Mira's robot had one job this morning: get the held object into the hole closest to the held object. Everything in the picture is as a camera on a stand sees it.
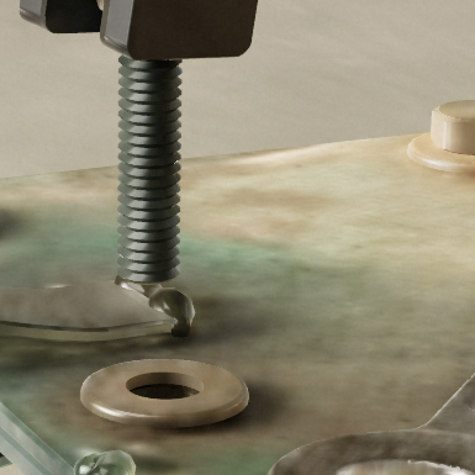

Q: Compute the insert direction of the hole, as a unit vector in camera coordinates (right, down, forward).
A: [0.00, 0.94, 0.33]
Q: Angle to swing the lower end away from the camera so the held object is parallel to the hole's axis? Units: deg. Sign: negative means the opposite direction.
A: -1
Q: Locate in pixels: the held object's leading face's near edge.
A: [148, 287]
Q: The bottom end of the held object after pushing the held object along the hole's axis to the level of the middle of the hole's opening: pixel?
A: [146, 362]
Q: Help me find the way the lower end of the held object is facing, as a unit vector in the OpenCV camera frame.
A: [0.01, 0.94, 0.35]
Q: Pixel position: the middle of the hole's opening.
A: [164, 386]
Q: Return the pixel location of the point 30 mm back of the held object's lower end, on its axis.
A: [150, 75]
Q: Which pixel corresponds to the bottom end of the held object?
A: [148, 276]
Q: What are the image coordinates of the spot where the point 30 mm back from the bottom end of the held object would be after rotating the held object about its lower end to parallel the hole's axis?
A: [151, 74]
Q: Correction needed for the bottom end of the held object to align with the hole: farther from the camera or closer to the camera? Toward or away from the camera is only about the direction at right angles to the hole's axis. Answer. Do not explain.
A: Closer
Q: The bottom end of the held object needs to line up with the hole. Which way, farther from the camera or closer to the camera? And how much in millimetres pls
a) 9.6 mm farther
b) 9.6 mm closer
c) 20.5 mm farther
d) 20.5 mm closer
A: b
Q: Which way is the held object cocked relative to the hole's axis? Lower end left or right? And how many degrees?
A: 0°
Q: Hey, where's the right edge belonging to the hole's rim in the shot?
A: [204, 386]
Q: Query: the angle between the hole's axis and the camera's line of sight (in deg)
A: 70°
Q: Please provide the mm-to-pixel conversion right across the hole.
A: 7.0
